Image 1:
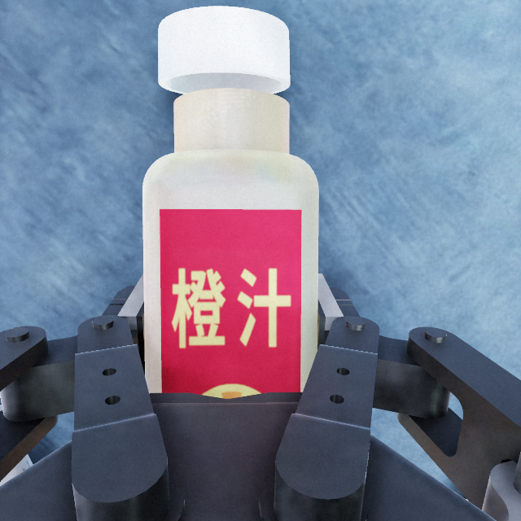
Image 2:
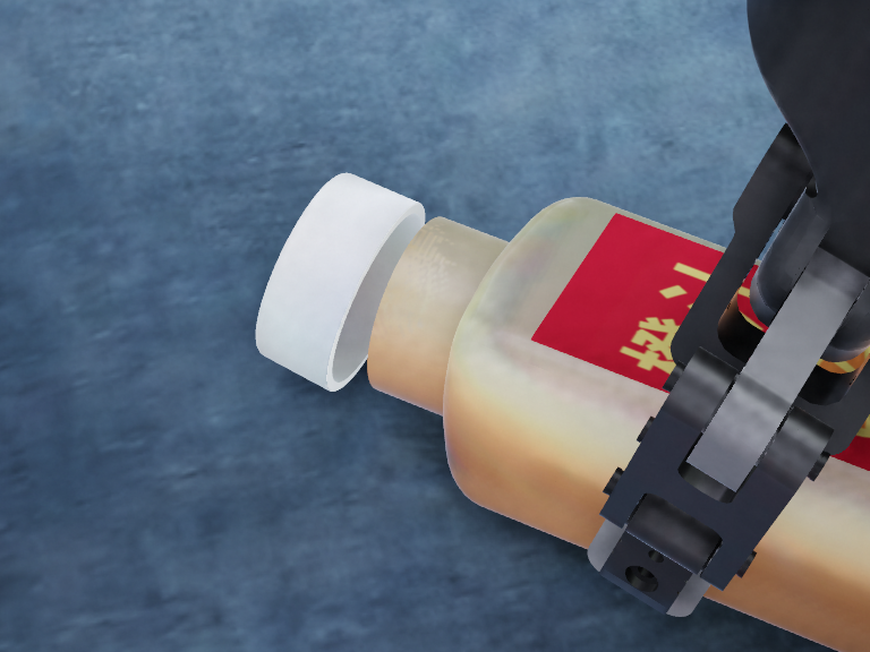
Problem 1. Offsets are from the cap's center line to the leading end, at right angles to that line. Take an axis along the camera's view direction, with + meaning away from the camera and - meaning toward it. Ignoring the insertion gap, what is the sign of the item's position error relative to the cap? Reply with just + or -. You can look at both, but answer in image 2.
+
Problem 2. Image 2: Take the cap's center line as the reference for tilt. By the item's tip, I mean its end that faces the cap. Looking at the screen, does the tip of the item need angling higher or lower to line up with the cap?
Higher
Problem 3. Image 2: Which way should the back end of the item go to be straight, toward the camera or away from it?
Away from the camera, by 6°.
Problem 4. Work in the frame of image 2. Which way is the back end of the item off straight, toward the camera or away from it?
Toward the camera, by 6°.
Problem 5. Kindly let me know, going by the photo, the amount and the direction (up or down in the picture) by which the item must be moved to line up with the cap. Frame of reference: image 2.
Down, 1.7 mm
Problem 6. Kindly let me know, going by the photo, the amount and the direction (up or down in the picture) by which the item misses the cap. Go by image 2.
Up, 1.7 mm
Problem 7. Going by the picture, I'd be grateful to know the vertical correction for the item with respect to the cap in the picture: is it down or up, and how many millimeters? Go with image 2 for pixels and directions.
Down, 1.7 mm
